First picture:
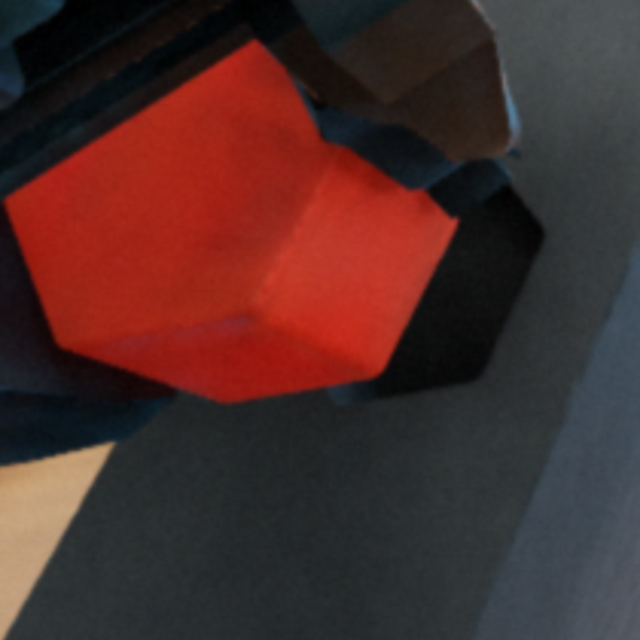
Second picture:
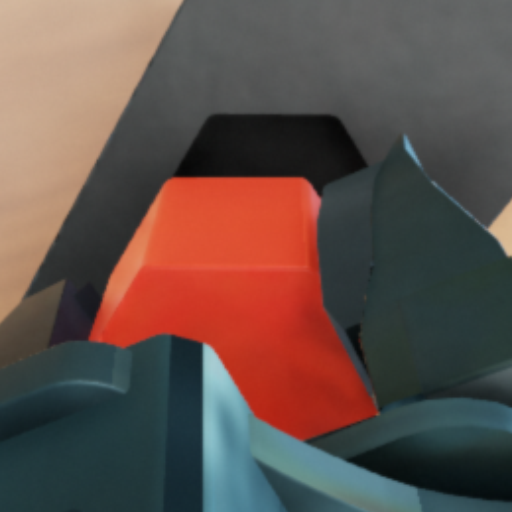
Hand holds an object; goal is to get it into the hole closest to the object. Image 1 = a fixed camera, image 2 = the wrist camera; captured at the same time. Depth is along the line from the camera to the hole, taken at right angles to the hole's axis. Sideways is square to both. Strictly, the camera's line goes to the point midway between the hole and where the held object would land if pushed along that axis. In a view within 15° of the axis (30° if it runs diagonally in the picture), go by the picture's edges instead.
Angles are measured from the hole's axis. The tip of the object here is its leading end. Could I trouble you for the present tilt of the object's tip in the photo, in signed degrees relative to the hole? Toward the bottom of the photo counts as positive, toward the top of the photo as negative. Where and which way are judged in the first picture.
+2°
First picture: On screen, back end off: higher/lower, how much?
Higher, 2°
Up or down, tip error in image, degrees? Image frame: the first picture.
Down 2°
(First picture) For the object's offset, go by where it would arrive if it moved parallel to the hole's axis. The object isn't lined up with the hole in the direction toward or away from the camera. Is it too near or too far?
Too far
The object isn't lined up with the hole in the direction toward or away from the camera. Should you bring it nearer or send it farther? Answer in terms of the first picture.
Nearer
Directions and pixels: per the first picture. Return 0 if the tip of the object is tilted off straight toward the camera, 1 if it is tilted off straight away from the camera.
1
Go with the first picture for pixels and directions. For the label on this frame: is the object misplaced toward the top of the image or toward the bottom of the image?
Bottom
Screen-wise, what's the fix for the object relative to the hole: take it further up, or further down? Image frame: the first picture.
Take it further up on the screen.
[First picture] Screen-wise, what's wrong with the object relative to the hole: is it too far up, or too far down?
It's too far down on the screen.
